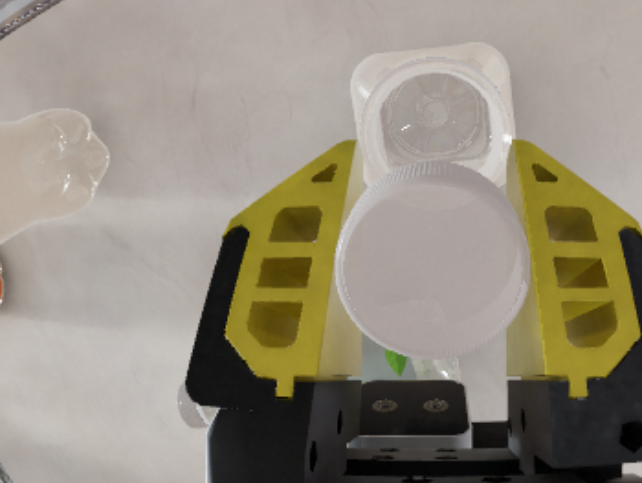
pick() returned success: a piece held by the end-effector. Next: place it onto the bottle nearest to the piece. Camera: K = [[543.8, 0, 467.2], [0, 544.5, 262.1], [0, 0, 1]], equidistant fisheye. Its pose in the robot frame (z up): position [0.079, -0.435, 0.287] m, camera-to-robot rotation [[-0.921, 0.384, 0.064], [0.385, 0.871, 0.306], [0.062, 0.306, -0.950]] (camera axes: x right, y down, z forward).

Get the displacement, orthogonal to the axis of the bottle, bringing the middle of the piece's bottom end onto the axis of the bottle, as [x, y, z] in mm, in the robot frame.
[-10.0, -21.8, 0.0]
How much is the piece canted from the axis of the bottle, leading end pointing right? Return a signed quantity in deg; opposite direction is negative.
1
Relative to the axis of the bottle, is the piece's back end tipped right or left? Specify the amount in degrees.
Left, 1 degree
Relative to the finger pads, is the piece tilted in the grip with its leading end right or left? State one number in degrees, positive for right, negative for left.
0
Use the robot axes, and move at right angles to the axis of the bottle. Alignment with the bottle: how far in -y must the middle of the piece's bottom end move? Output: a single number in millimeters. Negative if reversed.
22
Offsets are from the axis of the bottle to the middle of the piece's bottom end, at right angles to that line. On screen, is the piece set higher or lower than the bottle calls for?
lower
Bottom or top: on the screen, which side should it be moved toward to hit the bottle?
top
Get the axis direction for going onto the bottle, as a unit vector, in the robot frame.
[0.00, 0.00, -1.00]
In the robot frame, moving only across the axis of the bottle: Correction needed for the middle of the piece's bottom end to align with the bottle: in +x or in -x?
-x
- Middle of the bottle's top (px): (435, 137)
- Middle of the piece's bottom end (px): (433, 249)
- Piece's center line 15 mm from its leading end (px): (432, 274)
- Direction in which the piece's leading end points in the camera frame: [-0.05, -0.35, 0.94]
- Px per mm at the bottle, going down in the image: 4.2
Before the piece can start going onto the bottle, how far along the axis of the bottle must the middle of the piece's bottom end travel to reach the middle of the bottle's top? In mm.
Unclear from nearly end-on: probably 3 to 17 mm. A look from the side would help.
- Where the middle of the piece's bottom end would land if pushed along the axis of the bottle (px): (433, 235)
